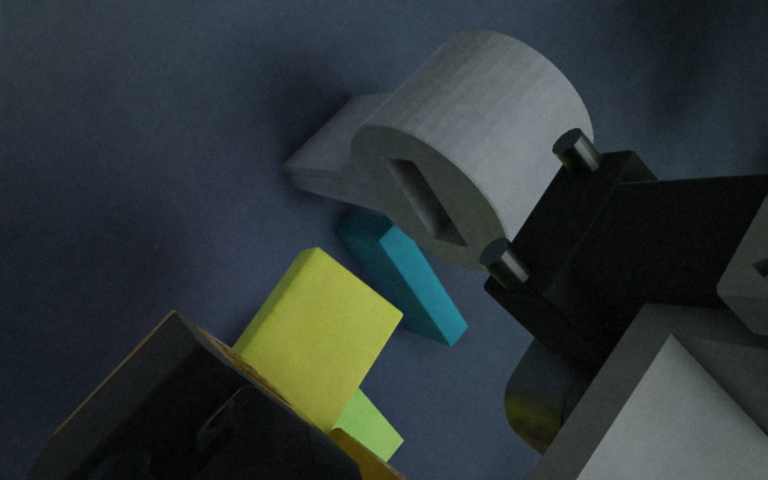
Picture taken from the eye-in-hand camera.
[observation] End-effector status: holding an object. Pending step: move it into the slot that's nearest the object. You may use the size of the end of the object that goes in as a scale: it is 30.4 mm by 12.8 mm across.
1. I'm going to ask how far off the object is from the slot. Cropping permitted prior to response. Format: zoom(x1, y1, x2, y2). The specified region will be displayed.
zoom(120, 80, 460, 420)
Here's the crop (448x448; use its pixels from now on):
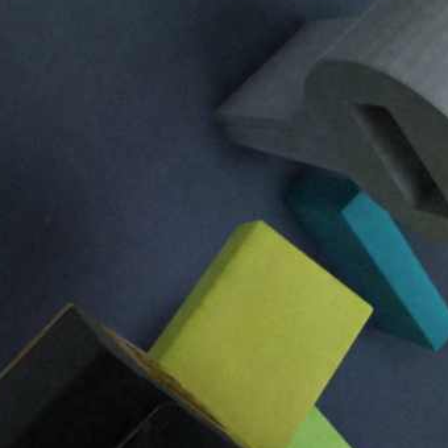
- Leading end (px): (307, 264)
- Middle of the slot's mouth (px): (402, 161)
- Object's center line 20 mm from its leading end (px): (252, 346)
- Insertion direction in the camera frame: [0.63, -0.69, 0.35]
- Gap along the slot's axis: 32.3 mm
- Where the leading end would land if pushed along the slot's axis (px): (404, 158)

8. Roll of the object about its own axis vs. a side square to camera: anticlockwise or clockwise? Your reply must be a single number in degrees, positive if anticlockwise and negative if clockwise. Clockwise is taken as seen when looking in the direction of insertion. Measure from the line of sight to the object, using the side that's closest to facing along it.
-16

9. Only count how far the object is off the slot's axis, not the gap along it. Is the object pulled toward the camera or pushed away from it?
pulled

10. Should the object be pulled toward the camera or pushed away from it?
pushed

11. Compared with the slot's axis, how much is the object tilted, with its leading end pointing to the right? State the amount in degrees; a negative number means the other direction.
-8

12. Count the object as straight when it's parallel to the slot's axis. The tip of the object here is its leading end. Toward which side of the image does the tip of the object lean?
Left

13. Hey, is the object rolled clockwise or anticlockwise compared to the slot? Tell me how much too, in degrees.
20 deg anticlockwise

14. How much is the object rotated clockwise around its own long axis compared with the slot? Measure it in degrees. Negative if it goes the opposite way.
-20
